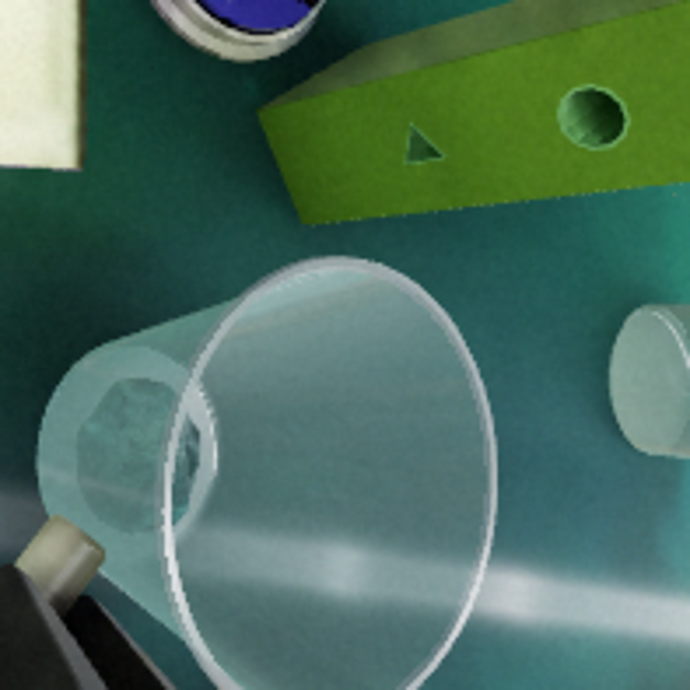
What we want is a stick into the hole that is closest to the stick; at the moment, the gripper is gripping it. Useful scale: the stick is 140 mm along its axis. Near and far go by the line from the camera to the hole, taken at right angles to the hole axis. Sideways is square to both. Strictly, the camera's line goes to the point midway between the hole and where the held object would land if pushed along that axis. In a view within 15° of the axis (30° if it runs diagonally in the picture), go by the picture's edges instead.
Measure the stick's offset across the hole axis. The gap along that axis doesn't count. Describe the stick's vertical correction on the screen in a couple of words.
Move it up
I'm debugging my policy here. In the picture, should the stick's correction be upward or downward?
Upward
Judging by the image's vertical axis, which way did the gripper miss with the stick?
Down
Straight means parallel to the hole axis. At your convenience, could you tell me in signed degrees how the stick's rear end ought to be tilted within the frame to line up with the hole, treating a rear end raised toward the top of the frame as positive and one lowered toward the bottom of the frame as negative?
+15°
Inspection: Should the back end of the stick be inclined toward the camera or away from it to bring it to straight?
The back end should be inclined 20° toward the camera.
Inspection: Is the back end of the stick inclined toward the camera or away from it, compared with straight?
The back end is inclined 20° away from the camera.
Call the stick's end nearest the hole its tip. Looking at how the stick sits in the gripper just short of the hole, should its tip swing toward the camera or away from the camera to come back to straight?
Its tip should swing 20° away from the camera.
